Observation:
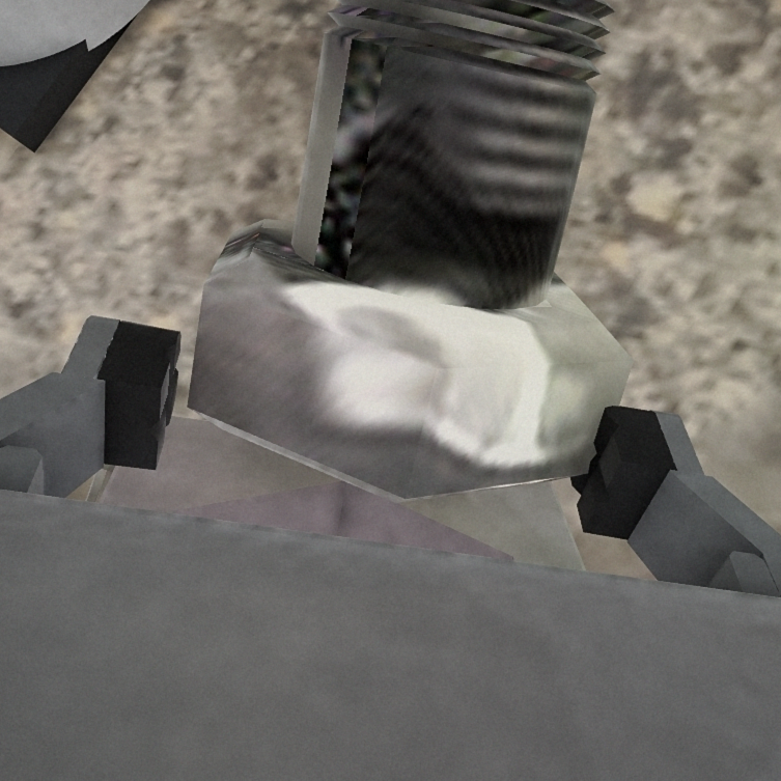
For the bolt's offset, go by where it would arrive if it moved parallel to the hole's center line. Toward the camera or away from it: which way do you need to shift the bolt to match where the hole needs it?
Toward
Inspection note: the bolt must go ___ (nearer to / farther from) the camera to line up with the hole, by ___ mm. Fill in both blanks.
Nearer to, 18.8 mm
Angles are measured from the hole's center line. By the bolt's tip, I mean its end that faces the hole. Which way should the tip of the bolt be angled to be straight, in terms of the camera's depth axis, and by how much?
Away from the camera, 4°
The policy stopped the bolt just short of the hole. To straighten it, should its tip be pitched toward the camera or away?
Its tip should be pitched away from the camera.
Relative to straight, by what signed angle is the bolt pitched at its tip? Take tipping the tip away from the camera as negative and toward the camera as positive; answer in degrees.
+4°
